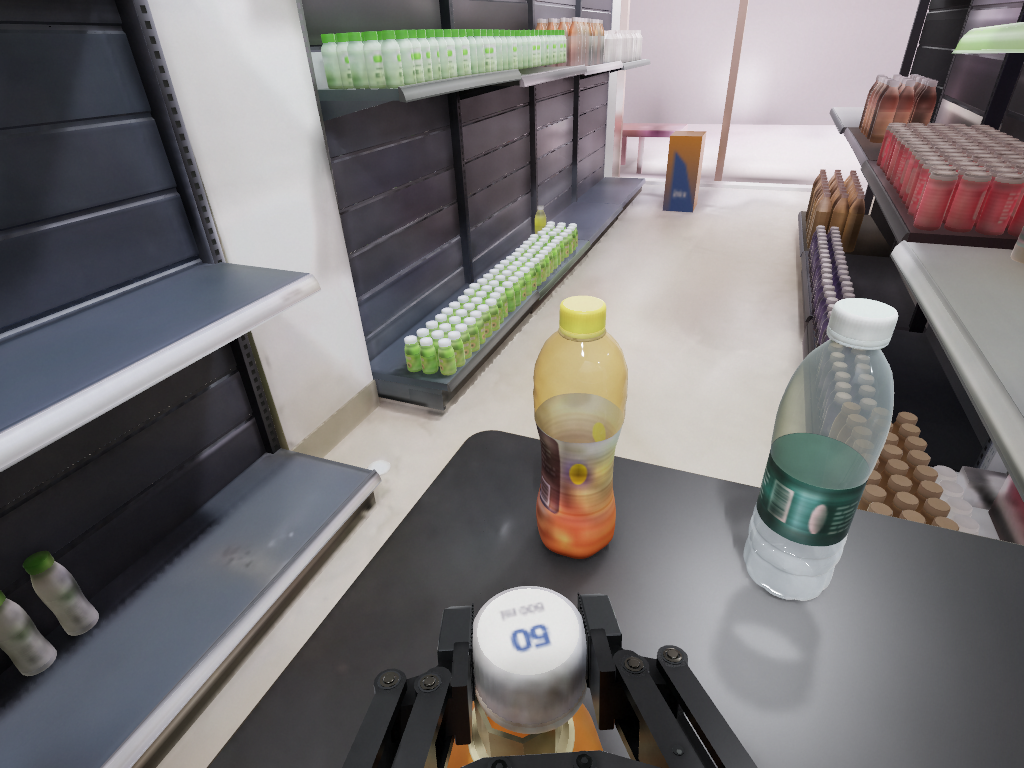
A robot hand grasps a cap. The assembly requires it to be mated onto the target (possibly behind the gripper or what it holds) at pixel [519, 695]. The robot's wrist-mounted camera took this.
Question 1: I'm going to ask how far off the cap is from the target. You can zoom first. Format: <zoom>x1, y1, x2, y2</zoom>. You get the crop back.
<zoom>430, 538, 660, 768</zoom>
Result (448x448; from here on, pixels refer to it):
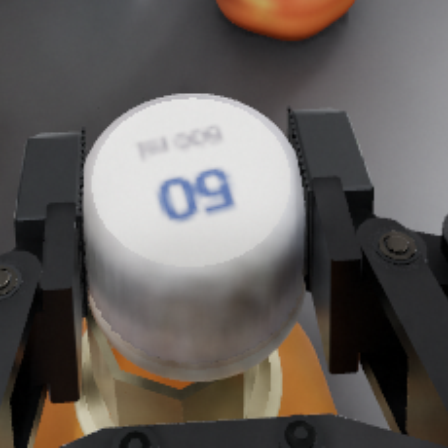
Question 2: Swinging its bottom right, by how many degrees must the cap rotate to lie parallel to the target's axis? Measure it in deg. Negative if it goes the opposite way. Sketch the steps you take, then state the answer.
Bottom at [196, 272]
20 mm back along its center line: [191, 179]
If it were straight, that would be at [193, 188]
The difference has a component of 1.4 px left
At about 7.2 px/mm, that's 1.4 / 7.2 = 0.2 mm
Its tail end leans asin(0.2 / 20) = 1° that way, so its bottom points right
Answer: -1
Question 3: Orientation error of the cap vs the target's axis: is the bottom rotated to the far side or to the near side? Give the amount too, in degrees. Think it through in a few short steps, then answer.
If it were straight, the cap would be seen about 31° from end-on
It's seen about 35° from end-on
Its tail end leans 35 - 31 = 4° to the far side, so its bottom points to the near side
Answer: 4° to the near side
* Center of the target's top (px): [173, 307]
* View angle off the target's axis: 30°
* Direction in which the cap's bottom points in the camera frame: [0.05, 0.89, 0.46]
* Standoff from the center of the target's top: 8.3 mm
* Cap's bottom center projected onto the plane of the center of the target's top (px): [197, 304]
